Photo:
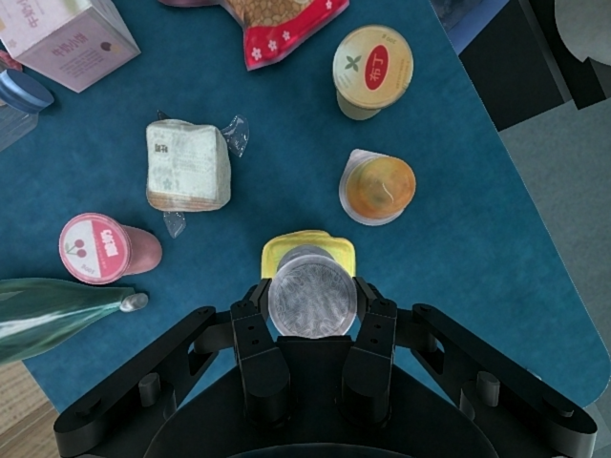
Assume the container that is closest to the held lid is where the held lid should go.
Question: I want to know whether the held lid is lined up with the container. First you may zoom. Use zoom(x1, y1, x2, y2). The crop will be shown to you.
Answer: zoom(220, 220, 380, 380)
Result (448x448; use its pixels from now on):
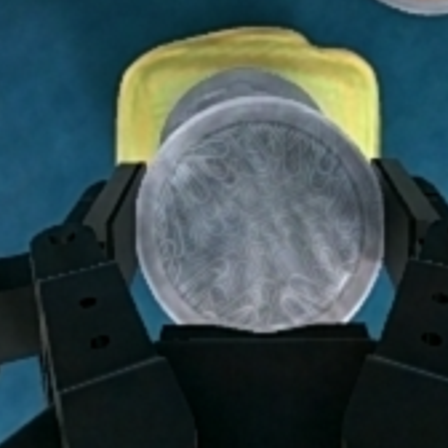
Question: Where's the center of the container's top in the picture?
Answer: [245, 165]
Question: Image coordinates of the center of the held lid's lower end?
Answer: [259, 215]
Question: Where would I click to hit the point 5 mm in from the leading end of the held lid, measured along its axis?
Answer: [259, 220]
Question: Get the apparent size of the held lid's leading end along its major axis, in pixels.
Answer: 243 px
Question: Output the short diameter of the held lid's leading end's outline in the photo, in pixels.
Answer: 235 px
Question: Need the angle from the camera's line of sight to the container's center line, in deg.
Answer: 19 deg
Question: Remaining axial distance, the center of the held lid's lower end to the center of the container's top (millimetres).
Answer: Can't tell exactly at this size: about 27 to 47 mm. A closer look would help.
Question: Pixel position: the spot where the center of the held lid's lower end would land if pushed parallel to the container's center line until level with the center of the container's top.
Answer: [257, 164]
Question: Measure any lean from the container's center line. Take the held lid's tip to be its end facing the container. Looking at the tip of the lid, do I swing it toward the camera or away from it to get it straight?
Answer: Toward
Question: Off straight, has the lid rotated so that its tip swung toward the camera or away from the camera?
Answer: Away from the camera
